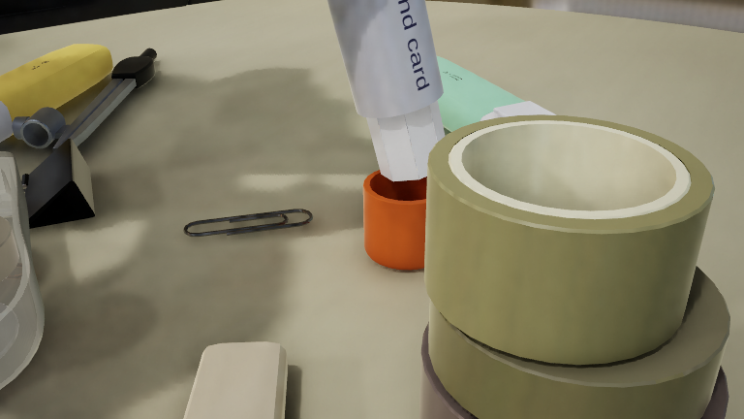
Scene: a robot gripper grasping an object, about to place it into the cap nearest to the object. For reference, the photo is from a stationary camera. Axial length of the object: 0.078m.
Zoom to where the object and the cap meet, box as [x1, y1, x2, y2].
[210, 0, 520, 310]
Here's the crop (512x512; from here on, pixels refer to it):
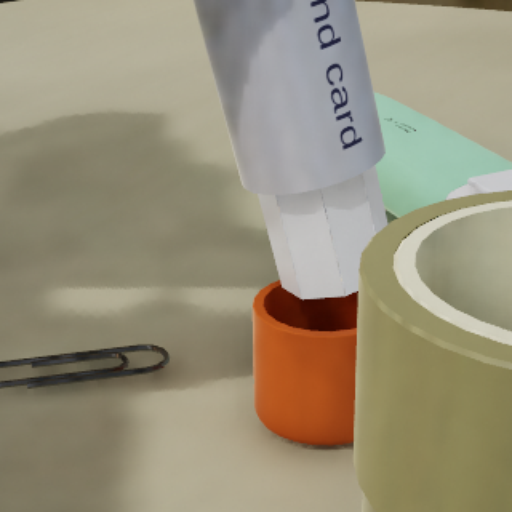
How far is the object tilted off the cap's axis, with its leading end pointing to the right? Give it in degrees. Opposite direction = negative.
13
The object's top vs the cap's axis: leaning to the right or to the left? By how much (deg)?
left, 13°
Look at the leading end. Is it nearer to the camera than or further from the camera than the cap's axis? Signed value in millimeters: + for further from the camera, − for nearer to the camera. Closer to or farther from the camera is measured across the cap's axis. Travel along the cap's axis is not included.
-0.3
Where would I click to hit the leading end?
[338, 273]
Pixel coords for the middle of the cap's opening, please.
[324, 302]
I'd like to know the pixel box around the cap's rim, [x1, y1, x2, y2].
[263, 276, 387, 331]
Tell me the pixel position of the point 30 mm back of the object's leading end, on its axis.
[291, 73]
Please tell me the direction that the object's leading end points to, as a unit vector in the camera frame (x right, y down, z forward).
[0.24, 0.87, 0.44]
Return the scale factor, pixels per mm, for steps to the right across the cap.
6.8
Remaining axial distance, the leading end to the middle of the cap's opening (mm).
5.0 mm
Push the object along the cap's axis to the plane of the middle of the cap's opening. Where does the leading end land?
[337, 303]
